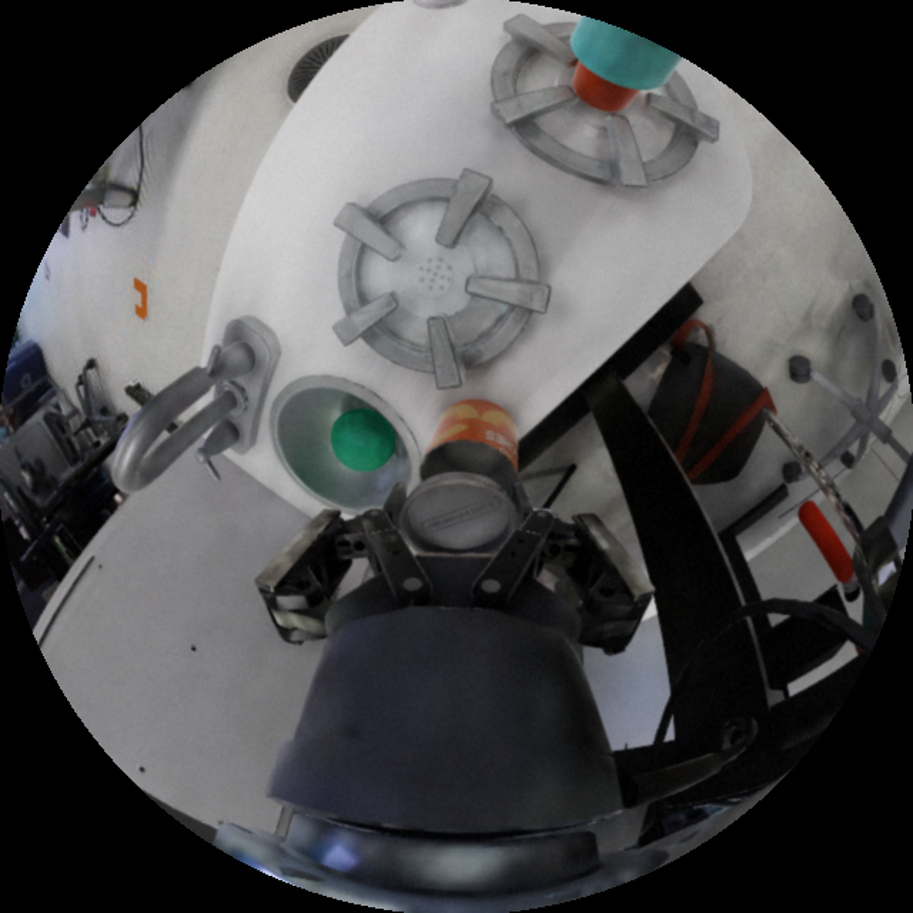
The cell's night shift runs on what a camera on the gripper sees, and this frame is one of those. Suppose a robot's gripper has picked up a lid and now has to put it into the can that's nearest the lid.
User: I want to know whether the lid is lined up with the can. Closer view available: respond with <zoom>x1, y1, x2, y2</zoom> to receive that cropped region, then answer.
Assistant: <zoom>360, 340, 580, 560</zoom>
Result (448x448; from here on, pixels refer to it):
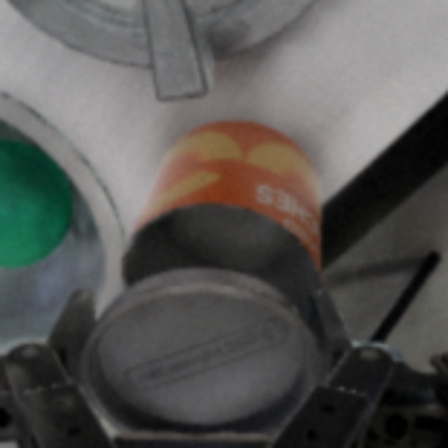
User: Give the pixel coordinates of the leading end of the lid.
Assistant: [201, 355]
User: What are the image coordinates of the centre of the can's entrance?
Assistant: [219, 286]
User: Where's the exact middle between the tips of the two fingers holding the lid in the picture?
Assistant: [204, 315]
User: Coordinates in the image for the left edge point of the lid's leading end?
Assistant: [92, 342]
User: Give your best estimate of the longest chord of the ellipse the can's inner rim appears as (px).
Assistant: 192
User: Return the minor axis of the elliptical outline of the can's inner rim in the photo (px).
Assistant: 145
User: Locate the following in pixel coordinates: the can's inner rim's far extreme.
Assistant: [205, 350]
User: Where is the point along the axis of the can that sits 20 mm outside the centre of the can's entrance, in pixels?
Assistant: [210, 330]
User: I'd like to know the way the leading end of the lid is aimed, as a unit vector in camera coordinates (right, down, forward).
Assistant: [0.01, -0.55, 0.84]
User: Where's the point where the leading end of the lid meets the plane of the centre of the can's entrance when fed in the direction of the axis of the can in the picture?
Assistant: [217, 277]
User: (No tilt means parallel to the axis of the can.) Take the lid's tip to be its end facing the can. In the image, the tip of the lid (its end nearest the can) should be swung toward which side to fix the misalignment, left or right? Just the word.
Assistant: right
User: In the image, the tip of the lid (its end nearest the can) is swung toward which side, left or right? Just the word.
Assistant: left
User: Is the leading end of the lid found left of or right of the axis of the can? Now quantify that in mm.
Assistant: 1.0 mm left
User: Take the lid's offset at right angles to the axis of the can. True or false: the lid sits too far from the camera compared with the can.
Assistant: False
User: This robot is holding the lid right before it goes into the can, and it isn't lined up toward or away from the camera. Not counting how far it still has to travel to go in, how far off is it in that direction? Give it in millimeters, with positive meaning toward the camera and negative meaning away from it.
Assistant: +3.5 mm
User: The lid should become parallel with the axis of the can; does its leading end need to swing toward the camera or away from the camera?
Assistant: Toward
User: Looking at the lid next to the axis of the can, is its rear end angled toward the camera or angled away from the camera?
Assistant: Toward
